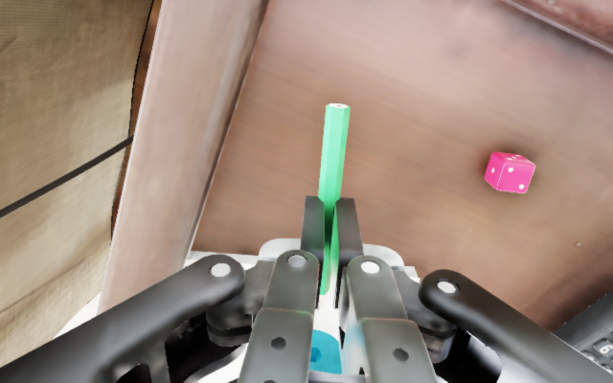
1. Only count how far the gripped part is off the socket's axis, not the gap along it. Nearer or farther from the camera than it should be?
farther
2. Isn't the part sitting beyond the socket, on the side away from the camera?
Yes
